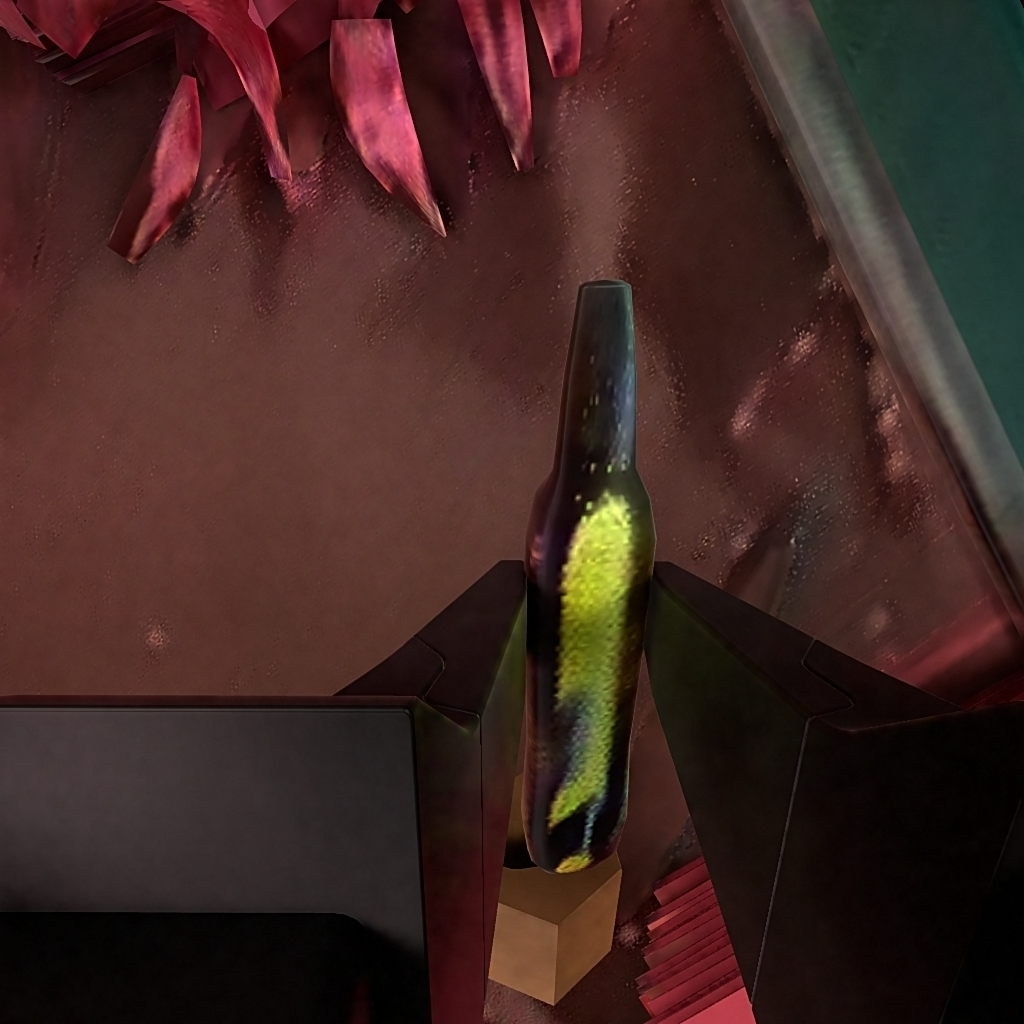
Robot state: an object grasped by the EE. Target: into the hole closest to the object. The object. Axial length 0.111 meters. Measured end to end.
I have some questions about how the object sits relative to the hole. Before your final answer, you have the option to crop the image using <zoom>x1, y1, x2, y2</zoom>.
<zoom>390, 490, 910, 1010</zoom>
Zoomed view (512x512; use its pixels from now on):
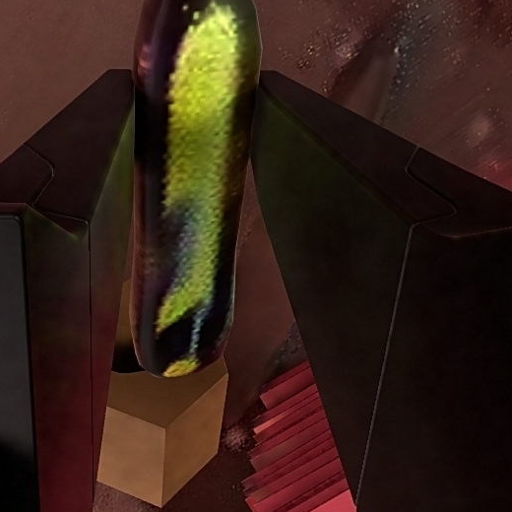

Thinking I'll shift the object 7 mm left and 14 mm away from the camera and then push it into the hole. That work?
Not yet. Tilt the object's back end 4 deg toward the camera, pivoting on its leading end. Then make that move, and push it straight in.

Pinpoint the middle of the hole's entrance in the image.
(147, 344)

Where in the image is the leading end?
(177, 365)

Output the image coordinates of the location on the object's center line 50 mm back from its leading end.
(190, 178)

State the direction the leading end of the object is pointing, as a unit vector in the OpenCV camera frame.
[0.00, 0.87, 0.50]

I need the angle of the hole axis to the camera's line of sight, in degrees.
31 deg

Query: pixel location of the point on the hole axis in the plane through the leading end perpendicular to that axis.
(148, 301)

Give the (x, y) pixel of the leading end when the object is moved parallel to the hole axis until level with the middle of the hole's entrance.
(174, 408)

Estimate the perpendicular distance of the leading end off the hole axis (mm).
15 mm
